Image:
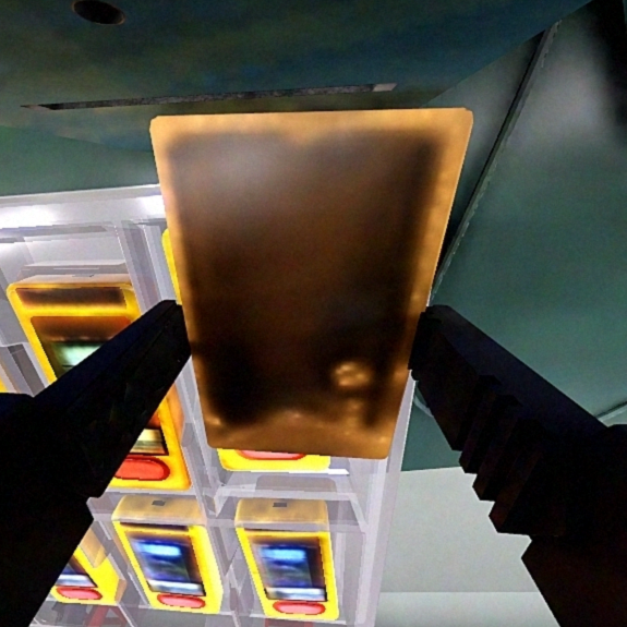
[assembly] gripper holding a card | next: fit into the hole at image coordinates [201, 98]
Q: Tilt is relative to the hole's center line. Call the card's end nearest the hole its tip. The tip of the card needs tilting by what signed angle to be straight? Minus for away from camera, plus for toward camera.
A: -2°
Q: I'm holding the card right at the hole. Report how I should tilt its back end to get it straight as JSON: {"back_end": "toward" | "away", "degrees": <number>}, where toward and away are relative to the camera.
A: {"back_end": "toward", "degrees": 2}
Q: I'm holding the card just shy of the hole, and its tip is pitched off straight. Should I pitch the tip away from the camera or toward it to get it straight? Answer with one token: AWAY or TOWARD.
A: AWAY
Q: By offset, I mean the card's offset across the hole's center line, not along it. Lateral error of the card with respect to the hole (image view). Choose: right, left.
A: Right
